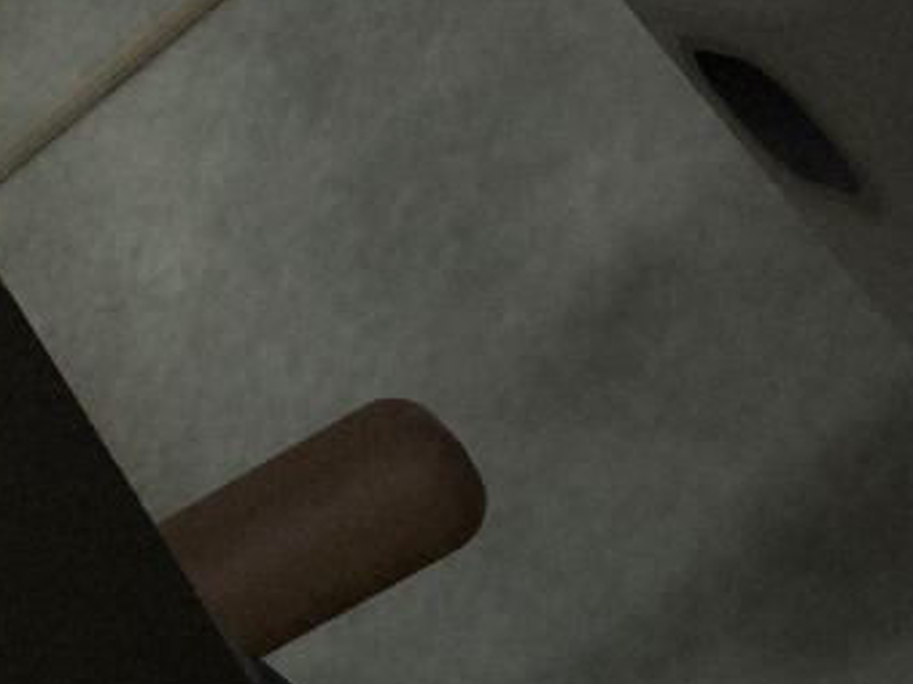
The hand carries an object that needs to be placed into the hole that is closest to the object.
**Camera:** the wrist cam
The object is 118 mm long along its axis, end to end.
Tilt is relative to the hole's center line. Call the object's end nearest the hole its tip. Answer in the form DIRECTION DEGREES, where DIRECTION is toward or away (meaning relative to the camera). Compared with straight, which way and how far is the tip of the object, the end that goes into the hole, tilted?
away 5
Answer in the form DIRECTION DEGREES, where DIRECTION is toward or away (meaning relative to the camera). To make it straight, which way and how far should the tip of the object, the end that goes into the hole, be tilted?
toward 5
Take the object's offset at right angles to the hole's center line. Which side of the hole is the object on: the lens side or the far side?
the far side
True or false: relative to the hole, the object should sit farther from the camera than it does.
False
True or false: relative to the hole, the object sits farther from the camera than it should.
True
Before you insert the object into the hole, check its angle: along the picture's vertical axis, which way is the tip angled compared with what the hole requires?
Down
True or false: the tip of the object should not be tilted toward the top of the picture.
False
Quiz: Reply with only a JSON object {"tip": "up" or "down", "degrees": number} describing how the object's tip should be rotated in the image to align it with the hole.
{"tip": "up", "degrees": 10}
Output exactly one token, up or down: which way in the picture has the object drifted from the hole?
down
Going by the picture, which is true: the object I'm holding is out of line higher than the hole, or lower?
lower
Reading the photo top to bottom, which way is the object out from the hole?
Toward the bottom
